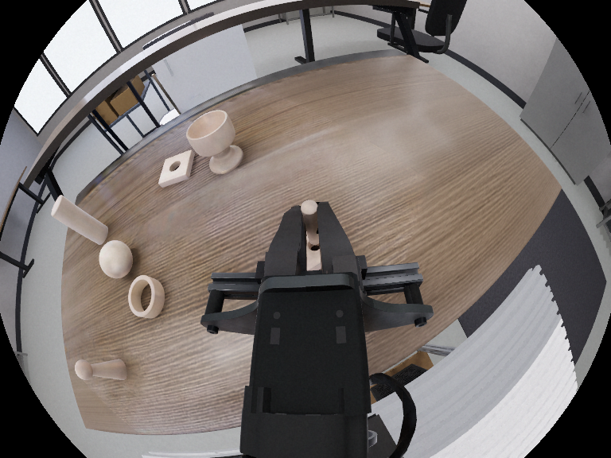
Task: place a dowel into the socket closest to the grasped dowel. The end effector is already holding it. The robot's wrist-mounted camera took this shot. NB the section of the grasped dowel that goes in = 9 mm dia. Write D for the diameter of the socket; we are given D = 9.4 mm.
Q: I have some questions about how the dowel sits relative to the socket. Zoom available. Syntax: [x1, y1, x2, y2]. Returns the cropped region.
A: [250, 190, 350, 290]
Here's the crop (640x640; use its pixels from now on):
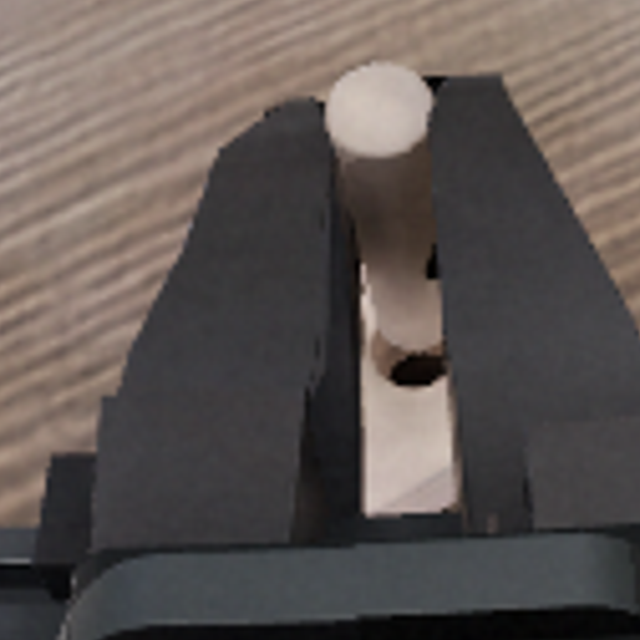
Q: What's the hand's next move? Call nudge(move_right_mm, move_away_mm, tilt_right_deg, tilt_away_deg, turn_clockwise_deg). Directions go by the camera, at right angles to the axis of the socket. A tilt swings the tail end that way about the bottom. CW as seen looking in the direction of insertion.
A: nudge(-0.8, -2.3, 0, 2, 0)
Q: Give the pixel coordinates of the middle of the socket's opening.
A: [413, 346]
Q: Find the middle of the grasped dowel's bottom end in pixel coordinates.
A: [414, 314]
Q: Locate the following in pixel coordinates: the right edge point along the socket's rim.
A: [456, 337]
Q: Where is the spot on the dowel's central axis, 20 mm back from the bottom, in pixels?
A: [401, 244]
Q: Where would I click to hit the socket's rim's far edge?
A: [405, 306]
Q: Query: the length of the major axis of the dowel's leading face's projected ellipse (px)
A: 79 px
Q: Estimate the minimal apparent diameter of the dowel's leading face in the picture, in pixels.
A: 73 px
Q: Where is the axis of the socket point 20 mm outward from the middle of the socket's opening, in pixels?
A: [398, 276]
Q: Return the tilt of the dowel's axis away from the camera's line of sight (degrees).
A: 21 degrees
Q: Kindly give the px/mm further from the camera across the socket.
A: 8.1
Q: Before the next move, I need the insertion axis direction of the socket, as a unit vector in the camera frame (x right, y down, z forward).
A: [0.11, 0.42, 0.90]
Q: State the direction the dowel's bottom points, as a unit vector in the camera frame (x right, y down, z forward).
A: [0.10, 0.39, 0.92]
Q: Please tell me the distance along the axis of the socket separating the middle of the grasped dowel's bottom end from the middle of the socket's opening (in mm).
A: 3.9 mm
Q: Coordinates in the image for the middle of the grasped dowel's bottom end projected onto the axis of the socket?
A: [411, 333]
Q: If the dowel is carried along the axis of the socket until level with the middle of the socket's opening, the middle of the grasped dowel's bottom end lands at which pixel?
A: [417, 326]
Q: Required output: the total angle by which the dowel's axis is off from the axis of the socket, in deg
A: 2 degrees
